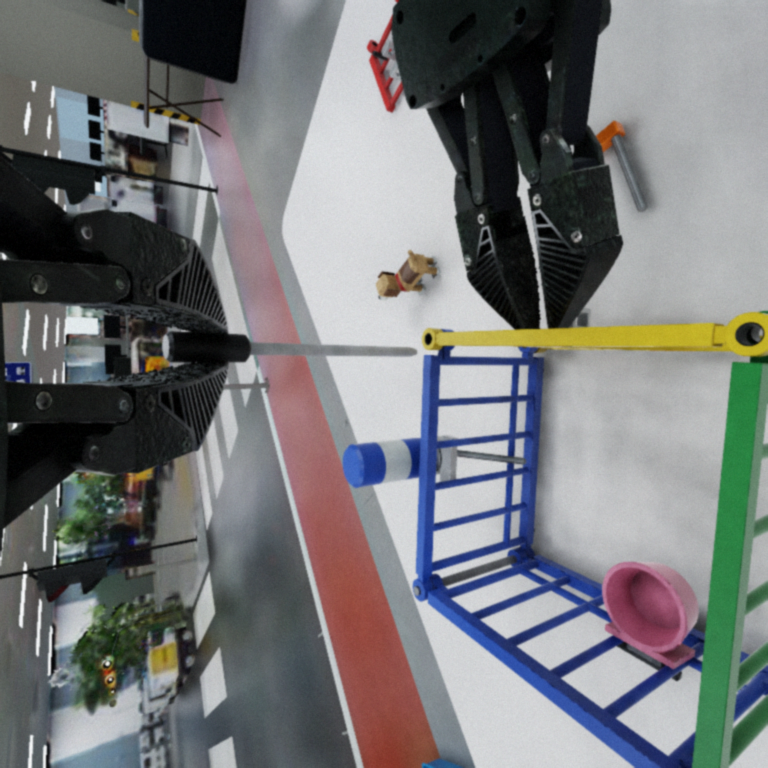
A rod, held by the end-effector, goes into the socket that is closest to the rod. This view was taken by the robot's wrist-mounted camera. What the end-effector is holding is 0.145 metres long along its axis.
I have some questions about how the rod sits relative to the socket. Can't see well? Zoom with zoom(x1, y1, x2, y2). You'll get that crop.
zoom(340, 300, 440, 400)
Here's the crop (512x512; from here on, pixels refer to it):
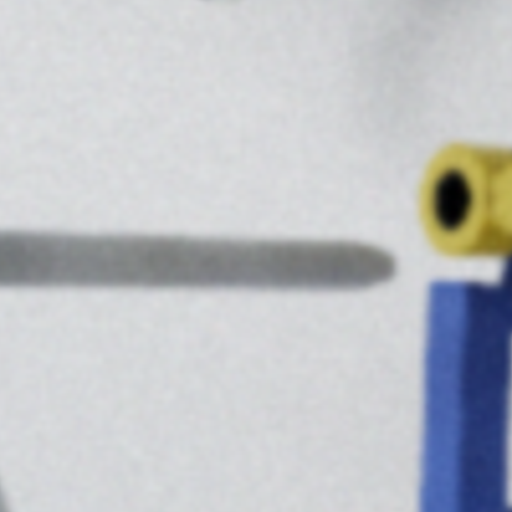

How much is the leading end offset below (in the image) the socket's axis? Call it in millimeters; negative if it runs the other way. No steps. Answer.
8.4

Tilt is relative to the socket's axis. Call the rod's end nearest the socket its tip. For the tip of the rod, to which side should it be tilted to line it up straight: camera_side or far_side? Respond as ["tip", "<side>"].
["tip", "camera_side"]

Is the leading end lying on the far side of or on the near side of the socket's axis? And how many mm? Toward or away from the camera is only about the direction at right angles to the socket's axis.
1.3 mm to the far side

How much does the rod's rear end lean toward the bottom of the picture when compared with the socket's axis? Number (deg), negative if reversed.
0

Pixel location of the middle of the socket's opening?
(451, 199)

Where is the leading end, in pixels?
(386, 266)

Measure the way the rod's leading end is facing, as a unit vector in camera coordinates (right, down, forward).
[0.76, -0.03, 0.65]

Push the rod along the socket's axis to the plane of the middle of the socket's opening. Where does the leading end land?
(442, 268)

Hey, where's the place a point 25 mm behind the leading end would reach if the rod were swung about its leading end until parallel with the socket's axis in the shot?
(212, 263)

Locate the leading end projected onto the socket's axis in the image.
(395, 197)
